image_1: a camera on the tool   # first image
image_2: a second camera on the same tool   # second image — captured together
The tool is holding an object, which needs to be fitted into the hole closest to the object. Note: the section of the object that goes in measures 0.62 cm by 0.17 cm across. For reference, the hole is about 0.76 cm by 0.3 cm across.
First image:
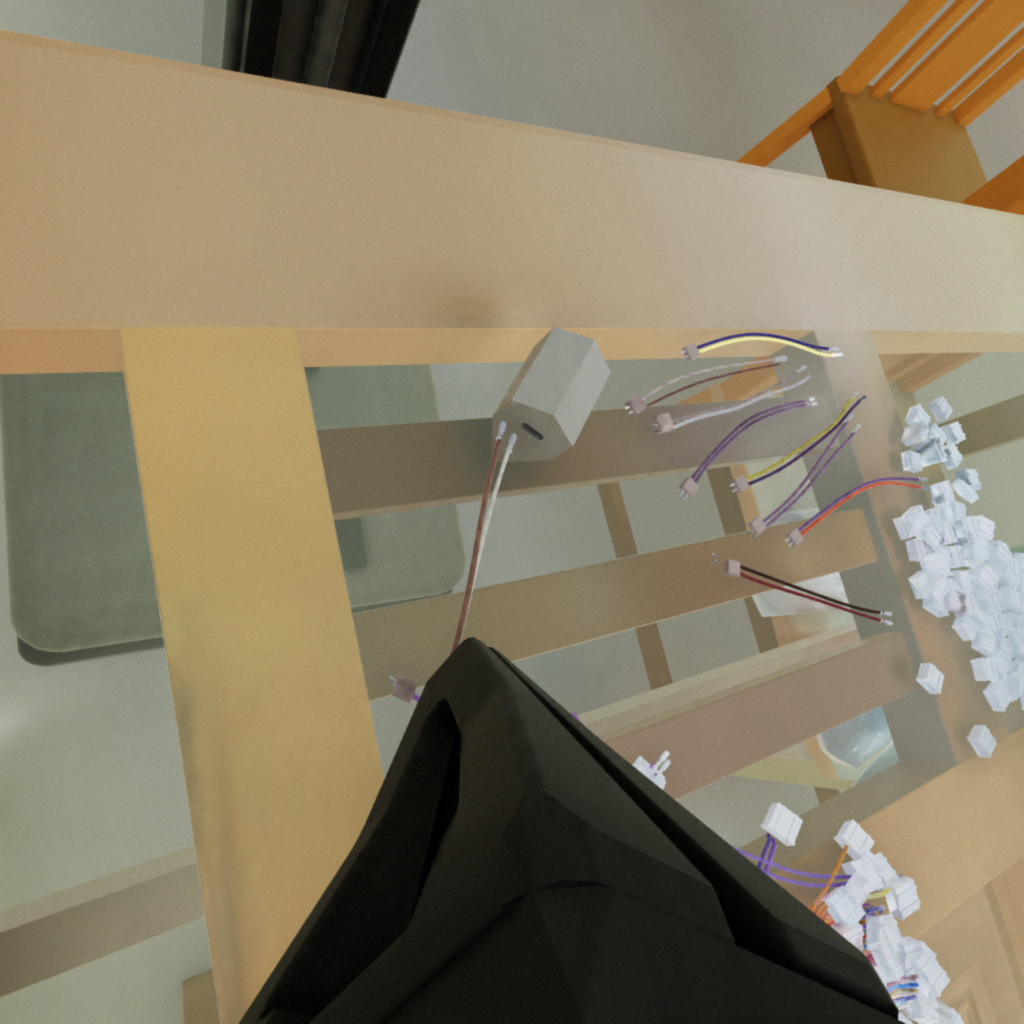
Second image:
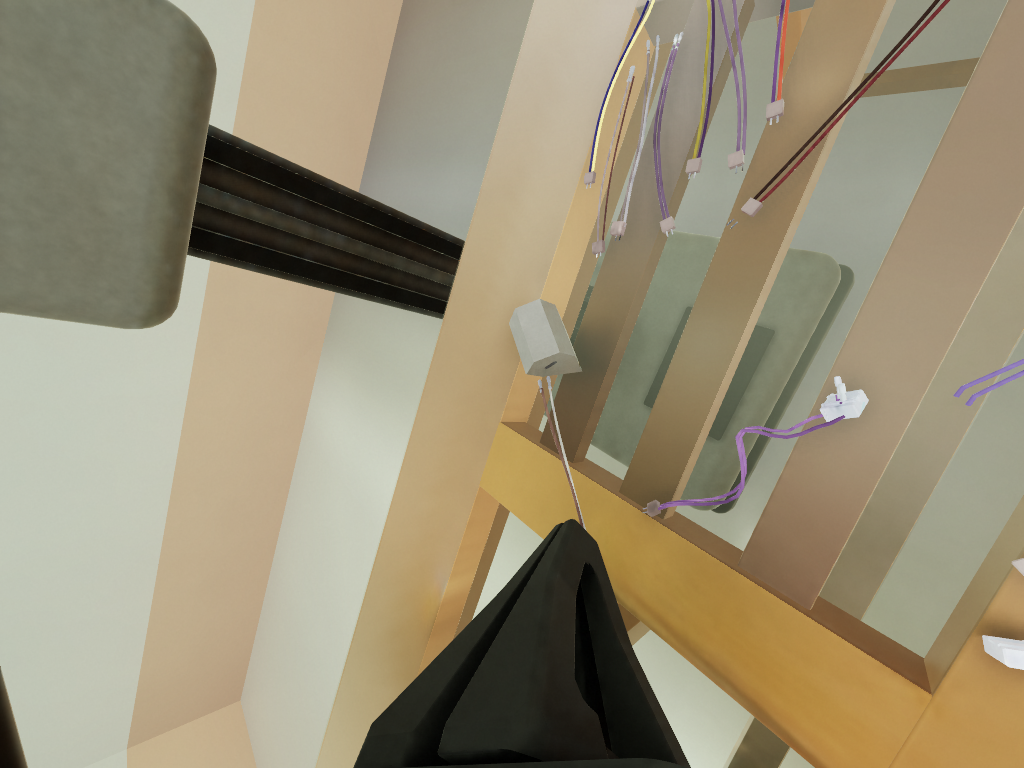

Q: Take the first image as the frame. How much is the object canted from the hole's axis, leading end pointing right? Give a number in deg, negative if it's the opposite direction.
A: -10
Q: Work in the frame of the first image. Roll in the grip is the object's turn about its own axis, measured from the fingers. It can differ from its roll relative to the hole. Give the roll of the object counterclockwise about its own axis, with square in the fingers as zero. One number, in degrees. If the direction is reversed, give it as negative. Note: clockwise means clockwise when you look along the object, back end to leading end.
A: -12
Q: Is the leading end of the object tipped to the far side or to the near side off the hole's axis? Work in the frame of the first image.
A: Far side
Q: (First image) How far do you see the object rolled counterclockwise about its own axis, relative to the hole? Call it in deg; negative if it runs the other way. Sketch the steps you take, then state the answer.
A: Across its leading end, its midline runs from [501, 421] to [516, 435]
Matched to the hole, that would run from [499, 422] to [518, 434]
So it's rolled about 17° clockwise
Answer: -17
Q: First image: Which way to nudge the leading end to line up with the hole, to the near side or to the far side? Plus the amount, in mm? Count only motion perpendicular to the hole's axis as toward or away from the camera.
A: 1.3 mm to the far side
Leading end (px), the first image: [509, 428]
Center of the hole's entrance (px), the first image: [532, 431]
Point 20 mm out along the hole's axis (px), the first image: [501, 486]
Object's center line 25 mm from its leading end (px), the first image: [491, 493]
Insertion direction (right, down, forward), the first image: [0.42, -0.79, 0.44]
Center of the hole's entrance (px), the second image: [550, 365]
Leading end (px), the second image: [543, 378]
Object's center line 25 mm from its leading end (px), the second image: [553, 421]
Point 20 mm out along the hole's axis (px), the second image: [564, 403]
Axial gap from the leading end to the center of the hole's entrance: 3.7 mm
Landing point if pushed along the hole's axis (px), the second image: [541, 371]
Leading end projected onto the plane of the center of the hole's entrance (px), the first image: [514, 418]
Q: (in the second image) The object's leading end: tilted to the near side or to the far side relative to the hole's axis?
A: Far side
